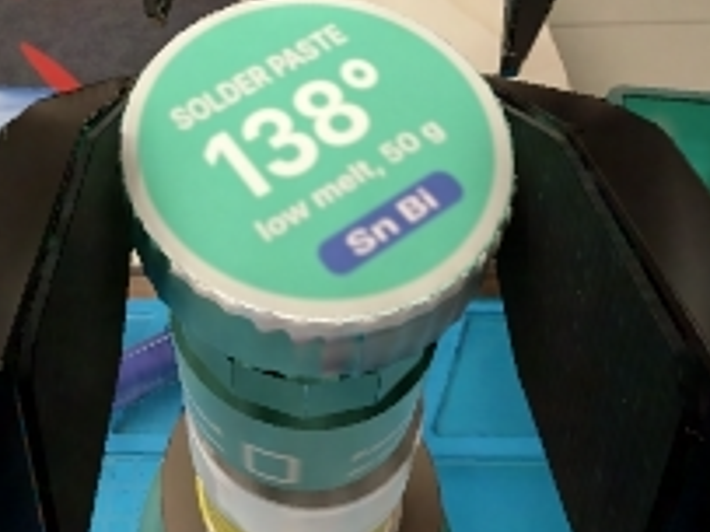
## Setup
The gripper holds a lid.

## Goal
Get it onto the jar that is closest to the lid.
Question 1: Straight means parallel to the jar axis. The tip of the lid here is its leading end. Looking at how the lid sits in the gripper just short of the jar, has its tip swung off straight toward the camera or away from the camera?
Its tip has swung 5° away from the camera.

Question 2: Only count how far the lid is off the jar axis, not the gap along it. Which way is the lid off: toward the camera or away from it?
Toward the camera, 3 mm.

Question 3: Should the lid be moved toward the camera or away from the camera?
away from the camera
